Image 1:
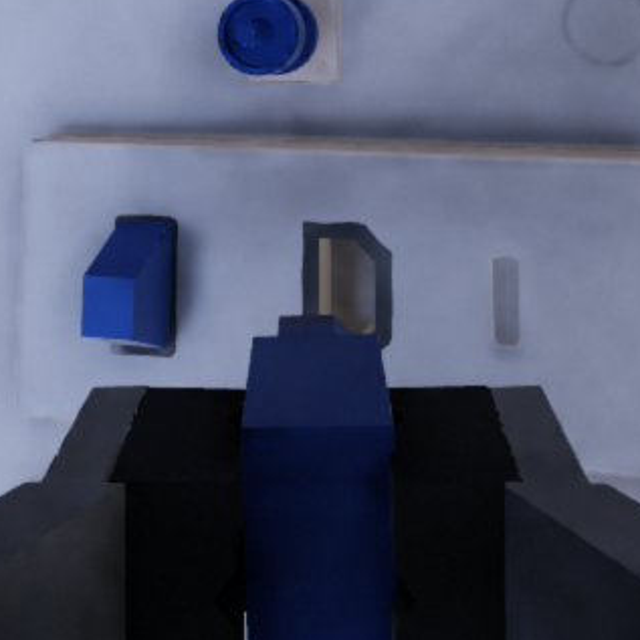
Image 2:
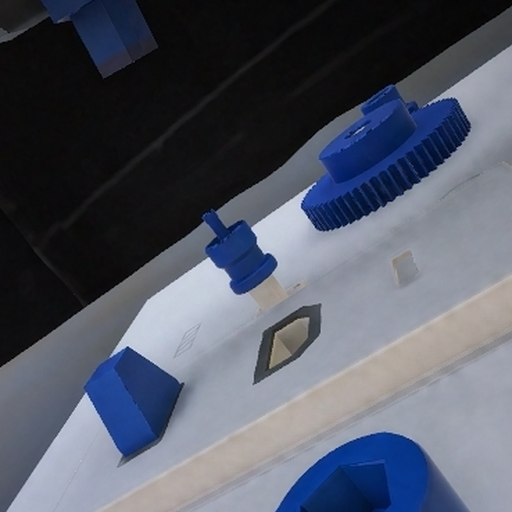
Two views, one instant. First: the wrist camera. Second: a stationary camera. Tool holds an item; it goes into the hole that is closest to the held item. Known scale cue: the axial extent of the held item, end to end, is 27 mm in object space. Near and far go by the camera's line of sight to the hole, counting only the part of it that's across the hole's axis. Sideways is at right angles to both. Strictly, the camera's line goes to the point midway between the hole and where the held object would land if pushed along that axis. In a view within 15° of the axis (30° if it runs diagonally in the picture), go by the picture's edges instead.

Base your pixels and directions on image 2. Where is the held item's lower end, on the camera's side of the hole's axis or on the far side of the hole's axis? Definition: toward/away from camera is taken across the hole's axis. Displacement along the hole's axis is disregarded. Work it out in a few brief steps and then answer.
Image 2: leading end at (133, 61), hole at (288, 337)
Image 1: leading end at (318, 391), hole at (346, 293)
Let g be the gap along the axis, d the offset away from image 2's camera, and s the offset to the right in image 2
s ≈ 8.2 mm
In image 2 it looks 56.1 mm out along the axis: 0.94 g + 0.34 d - 0.01 s = 56.1
In image 1 it looks 10.0 mm out along the axis: 0.31 g - 0.64 d - 0.7 s = 10.0
Solving: g = 58.4 mm, d = 3.7 mm
So: Far side

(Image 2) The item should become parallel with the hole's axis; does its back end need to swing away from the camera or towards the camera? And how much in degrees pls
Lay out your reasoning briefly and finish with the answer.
If it were straight, the item would be seen about 98° from end-on
It's seen about 89° from end-on
Its back end leans 98 - 89 = 9° towards the camera, so its leading end points away from the camera
So: Away, 9 degrees

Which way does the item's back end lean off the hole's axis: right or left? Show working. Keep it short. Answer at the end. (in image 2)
Leading end at (133, 61)
10 mm back along its center line: (103, 4)
If it were straight, that would be at (95, 11)
The difference has a component of 9.2 px right
At about 5.8 px/mm, that's 9.2 / 5.8 = 1.6 mm
Its back end leans asin(1.6 / 10) = 9° that way, so its leading end points left
So: Right
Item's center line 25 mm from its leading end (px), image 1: (317, 545)
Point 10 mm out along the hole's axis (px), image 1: (336, 310)
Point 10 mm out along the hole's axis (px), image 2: (259, 300)
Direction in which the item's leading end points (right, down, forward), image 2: [0.43, 0.78, 0.46]
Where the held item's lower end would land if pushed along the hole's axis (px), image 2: (316, 308)
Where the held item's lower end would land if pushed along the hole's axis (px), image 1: (385, 260)
